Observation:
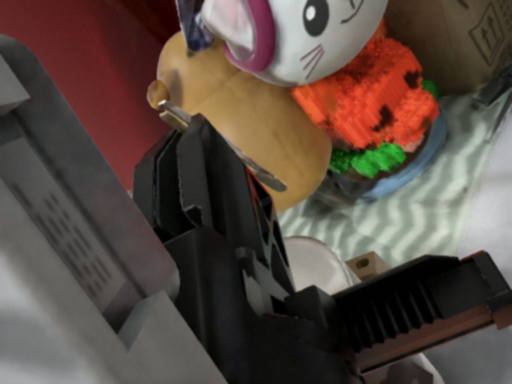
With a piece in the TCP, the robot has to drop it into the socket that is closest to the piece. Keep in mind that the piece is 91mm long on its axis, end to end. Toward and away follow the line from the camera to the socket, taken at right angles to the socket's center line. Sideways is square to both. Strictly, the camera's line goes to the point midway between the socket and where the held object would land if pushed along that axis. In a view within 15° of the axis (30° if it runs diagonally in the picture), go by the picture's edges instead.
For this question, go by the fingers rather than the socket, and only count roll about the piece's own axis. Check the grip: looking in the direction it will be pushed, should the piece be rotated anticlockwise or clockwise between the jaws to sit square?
It should be rotated anticlockwise between the jaws.
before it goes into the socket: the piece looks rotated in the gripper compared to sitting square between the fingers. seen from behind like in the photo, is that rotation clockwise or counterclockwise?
clockwise
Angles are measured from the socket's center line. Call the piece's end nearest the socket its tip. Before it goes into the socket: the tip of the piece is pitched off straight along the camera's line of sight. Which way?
Away from the lens
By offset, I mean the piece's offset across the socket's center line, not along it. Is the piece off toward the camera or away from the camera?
away from the camera
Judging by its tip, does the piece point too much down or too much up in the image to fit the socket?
up
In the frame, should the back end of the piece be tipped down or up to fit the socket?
up
